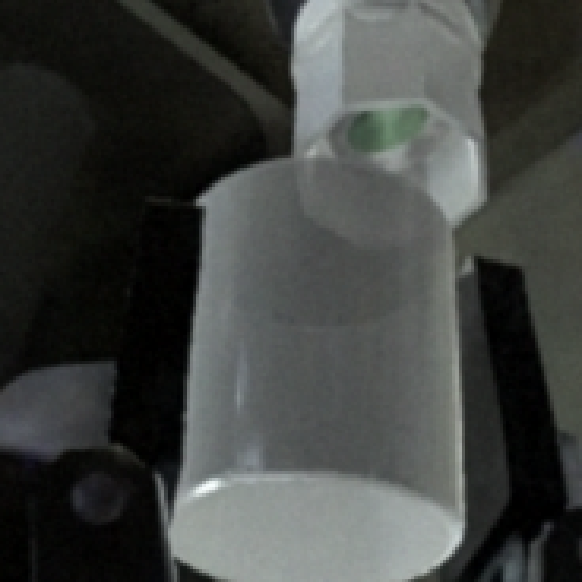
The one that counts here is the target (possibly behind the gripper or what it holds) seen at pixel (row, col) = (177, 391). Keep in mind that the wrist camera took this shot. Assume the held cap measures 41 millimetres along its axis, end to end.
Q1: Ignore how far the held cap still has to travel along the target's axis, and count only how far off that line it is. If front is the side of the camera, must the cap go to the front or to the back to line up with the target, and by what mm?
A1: To the back, 3 mm.
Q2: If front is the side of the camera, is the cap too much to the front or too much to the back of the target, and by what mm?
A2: Too much to the front, 3 mm.
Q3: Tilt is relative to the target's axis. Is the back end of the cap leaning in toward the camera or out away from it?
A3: away
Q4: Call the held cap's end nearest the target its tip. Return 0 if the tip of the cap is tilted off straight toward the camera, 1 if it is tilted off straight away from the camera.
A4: 0
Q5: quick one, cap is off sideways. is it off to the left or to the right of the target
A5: to the left
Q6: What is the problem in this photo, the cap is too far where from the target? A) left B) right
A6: A
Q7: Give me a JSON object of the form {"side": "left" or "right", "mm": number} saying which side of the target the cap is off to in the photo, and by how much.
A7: {"side": "left", "mm": 10}
